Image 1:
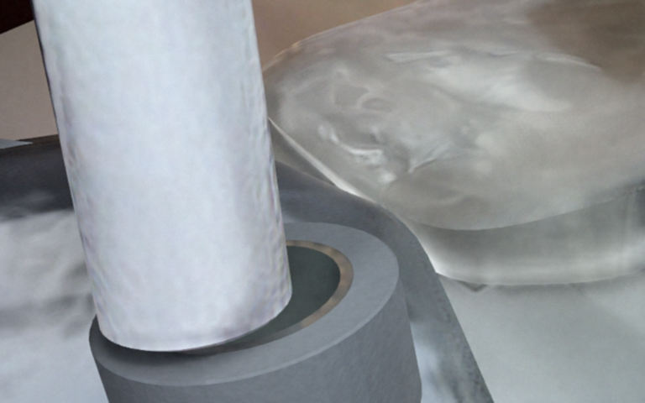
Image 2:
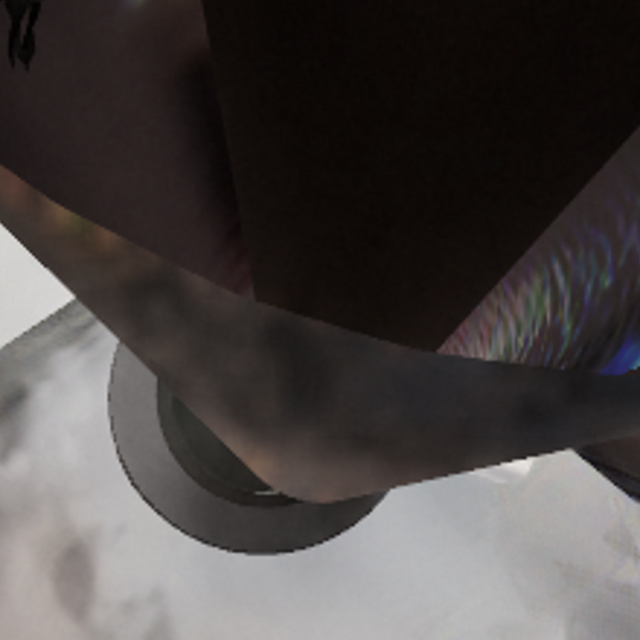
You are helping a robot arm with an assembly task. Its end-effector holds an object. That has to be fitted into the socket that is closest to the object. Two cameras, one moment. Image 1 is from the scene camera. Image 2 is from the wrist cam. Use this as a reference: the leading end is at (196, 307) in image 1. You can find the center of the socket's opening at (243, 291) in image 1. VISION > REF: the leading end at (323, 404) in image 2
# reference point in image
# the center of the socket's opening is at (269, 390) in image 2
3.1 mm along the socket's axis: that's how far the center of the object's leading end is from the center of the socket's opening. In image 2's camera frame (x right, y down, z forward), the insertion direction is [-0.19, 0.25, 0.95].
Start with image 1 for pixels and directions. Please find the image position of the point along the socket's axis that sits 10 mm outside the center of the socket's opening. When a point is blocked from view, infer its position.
(234, 260)

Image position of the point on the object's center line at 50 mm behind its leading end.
(165, 131)

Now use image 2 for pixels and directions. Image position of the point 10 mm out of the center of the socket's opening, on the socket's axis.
(272, 387)

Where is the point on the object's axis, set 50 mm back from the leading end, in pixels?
(329, 382)

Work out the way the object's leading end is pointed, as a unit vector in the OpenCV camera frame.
[-0.09, 0.29, 0.95]

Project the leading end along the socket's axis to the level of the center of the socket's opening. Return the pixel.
(321, 405)

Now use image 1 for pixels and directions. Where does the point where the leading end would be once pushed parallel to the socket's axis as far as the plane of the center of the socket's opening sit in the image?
(199, 317)

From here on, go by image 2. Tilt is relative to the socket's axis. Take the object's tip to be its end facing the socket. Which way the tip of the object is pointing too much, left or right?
It points too much to the right.

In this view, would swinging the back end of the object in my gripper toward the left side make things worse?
Yes

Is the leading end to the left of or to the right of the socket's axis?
right

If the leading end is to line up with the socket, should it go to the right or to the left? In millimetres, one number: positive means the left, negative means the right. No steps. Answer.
15

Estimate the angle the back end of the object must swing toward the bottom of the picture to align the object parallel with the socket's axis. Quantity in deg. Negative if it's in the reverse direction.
2

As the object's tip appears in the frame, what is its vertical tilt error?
Tip tilted down

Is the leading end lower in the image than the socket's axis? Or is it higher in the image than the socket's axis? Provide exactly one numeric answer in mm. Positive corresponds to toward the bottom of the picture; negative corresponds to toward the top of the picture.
4

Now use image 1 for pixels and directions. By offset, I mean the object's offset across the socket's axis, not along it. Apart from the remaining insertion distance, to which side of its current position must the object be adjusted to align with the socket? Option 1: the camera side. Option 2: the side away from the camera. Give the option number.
2

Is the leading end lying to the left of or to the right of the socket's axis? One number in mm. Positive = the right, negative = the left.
-13

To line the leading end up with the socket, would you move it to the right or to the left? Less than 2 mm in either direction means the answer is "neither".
right
